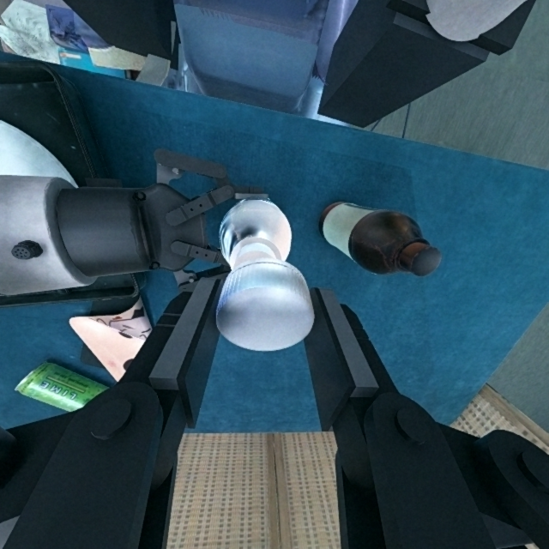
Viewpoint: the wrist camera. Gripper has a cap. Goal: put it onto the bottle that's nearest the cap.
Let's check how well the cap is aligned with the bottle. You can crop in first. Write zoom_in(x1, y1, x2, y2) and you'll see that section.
zoom_in(160, 150, 340, 330)
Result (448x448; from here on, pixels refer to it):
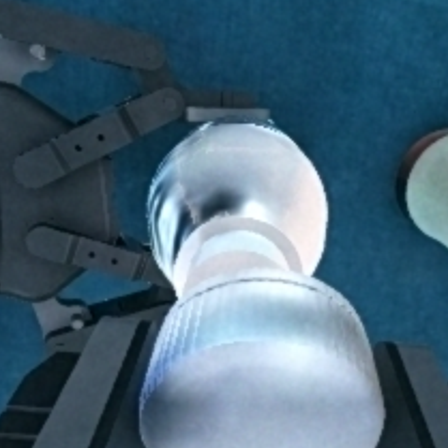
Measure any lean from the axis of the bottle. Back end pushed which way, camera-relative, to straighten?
Toward the camera.
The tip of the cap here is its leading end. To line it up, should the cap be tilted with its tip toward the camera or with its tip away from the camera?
Tilt it 15.5° with its tip away from the camera.
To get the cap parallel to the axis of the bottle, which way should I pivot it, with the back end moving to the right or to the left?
right
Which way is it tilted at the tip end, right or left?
right
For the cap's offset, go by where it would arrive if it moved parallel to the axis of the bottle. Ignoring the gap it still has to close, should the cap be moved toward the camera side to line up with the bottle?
No
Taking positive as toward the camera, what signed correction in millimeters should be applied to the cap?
-5.2 mm
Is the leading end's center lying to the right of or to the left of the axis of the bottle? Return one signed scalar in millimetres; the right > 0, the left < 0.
4.1
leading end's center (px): (263, 350)
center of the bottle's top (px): (239, 305)
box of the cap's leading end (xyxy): [160, 265, 365, 415]
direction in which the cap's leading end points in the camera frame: [-0.02, -0.63, 0.78]
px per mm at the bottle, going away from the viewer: 4.2
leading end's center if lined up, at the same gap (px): (239, 379)
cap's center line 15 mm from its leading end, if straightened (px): (268, 403)
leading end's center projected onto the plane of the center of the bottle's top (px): (256, 282)
